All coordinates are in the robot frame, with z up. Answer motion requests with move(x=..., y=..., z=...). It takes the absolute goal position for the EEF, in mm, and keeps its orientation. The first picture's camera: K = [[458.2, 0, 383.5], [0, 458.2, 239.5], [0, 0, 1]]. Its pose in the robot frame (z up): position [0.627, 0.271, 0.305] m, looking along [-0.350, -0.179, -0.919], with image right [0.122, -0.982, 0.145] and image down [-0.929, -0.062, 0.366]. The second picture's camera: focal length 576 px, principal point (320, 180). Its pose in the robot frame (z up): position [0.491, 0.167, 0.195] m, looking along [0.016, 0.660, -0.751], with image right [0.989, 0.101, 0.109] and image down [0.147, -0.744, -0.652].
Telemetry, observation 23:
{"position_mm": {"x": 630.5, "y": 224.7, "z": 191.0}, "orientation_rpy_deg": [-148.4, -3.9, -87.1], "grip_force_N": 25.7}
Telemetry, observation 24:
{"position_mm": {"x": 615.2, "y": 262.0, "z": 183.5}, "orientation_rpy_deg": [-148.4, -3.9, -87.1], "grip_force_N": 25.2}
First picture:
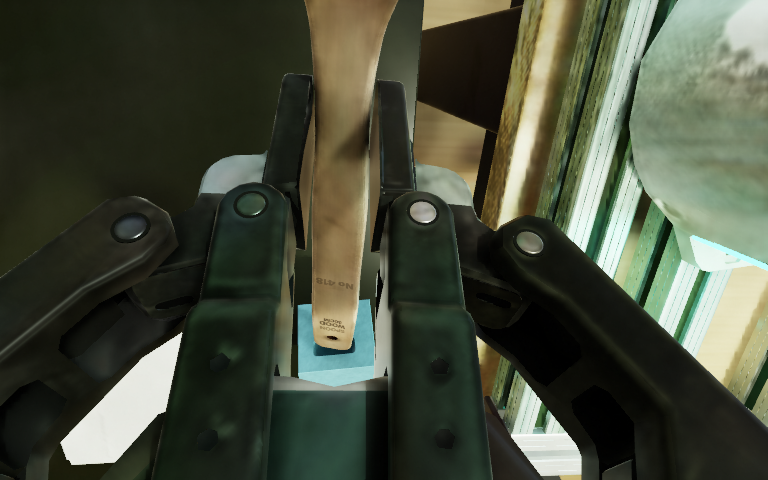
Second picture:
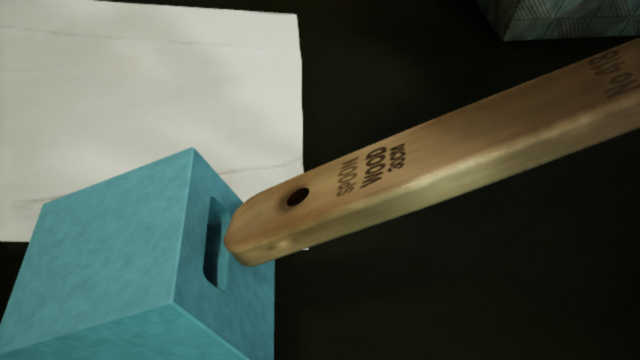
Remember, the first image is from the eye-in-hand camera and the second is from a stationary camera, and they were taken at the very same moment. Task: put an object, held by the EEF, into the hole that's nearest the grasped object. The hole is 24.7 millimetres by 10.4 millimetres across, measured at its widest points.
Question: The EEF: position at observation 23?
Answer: {"x": 630.5, "y": 224.7, "z": 191.0}

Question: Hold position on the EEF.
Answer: move(x=615.2, y=262.0, z=183.5)

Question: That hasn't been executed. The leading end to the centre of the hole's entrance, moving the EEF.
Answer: move(x=611.6, y=261.0, z=181.6)
